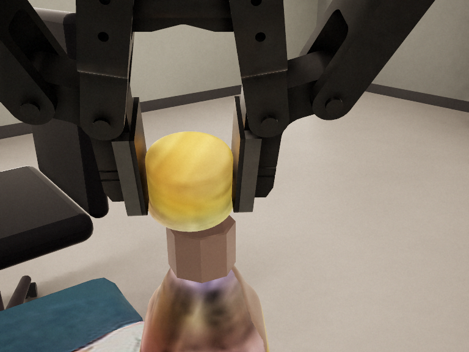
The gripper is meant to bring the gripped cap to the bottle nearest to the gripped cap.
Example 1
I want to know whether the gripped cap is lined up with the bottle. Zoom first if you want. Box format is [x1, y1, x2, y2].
[120, 120, 290, 290]
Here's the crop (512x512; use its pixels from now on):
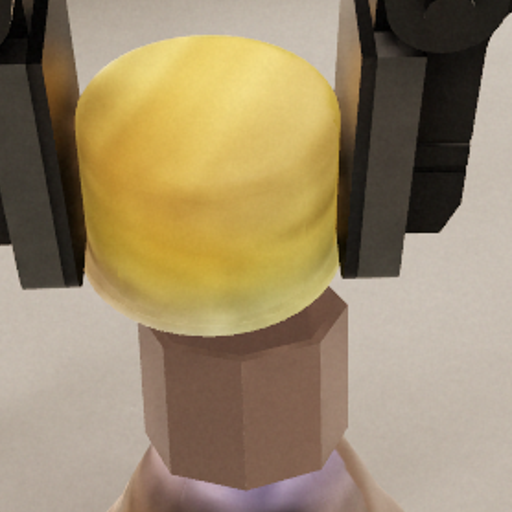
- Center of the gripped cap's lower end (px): (212, 244)
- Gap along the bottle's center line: 9.2 mm
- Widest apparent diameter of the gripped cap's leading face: 262 px
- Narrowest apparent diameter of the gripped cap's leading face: 174 px
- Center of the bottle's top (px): (243, 307)
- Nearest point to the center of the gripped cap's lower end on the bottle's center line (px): (241, 243)
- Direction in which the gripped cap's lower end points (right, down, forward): [-0.03, 0.78, 0.63]
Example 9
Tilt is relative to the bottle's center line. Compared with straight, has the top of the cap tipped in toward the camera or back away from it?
It has tipped 16.0 degrees in toward the camera.
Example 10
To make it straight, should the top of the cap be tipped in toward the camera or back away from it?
It should be tipped 16.0 degrees back away from the camera.
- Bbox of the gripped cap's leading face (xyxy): [81, 163, 342, 338]
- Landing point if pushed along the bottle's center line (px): (215, 308)
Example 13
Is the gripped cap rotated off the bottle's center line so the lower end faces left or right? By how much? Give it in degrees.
0.3° left
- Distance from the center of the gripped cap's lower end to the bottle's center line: 3.5 mm
